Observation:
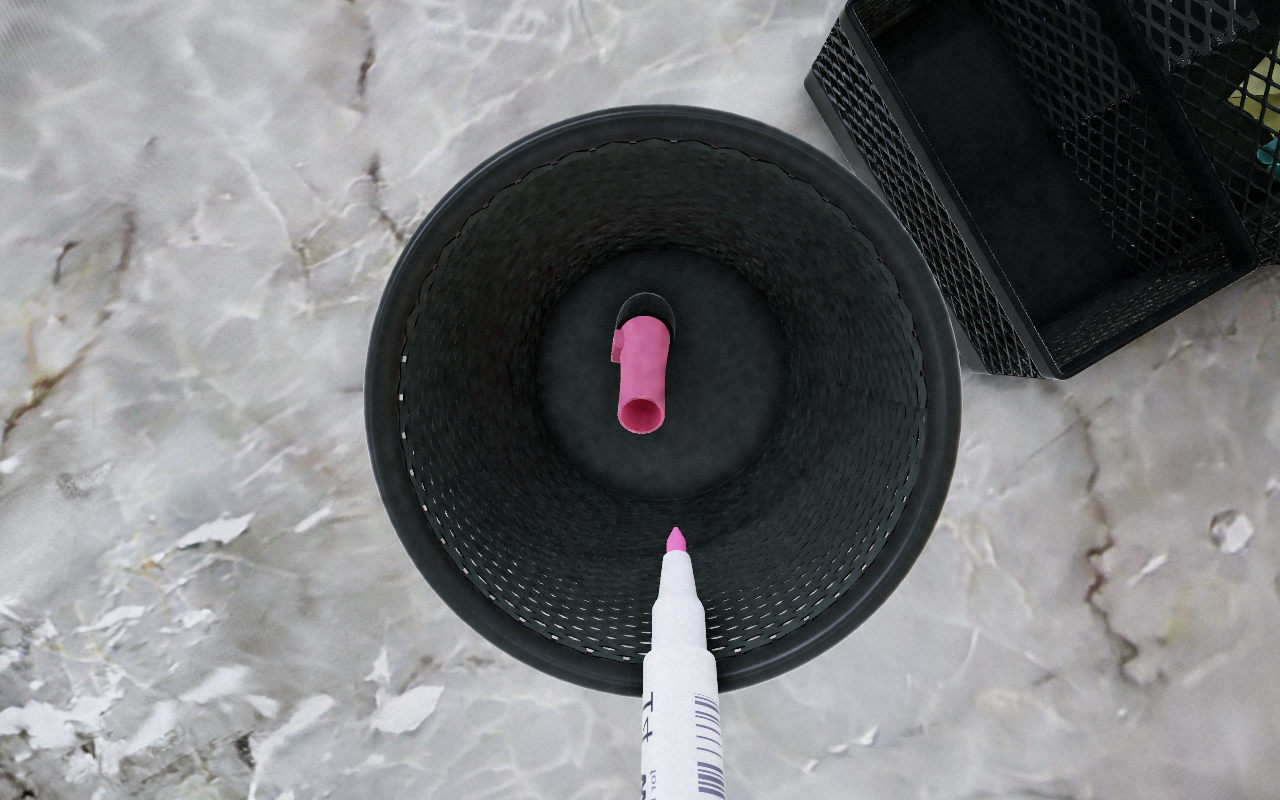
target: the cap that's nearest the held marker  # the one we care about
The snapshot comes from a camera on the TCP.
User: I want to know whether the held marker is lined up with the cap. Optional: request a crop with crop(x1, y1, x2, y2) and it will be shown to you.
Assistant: crop(490, 380, 880, 770)
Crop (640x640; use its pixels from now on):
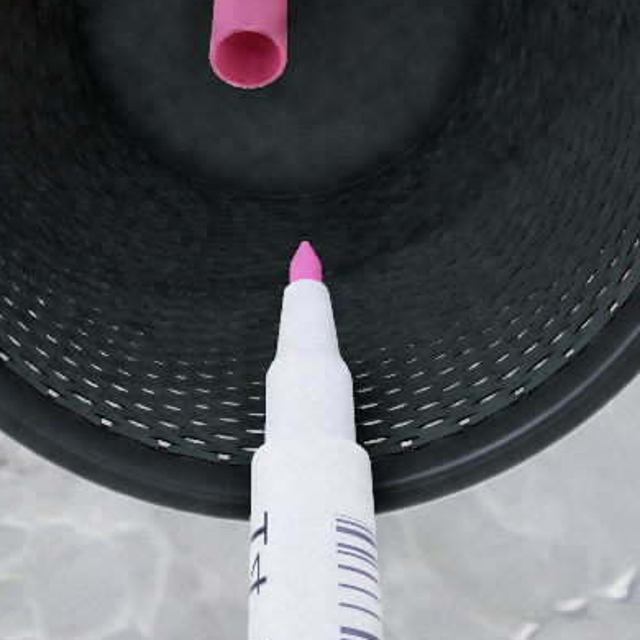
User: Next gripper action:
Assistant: Swing the held marker's tail end 7° toward the viewer, pivoting on its leading end. Shift the held marker 7.1 mm to the left. Then guide it straight in.
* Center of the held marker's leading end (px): [305, 243]
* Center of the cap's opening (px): [248, 58]
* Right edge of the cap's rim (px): [281, 58]
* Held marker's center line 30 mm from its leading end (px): [312, 527]
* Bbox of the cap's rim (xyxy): [214, 31, 281, 84]
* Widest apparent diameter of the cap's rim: 67 px
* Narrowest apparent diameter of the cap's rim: 53 px
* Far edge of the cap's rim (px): [248, 84]
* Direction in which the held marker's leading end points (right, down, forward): [0.02, -0.66, 0.75]
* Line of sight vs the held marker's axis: 54°
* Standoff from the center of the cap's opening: 34.2 mm
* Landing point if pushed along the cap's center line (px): [299, 58]
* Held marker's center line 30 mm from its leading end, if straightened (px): [313, 508]
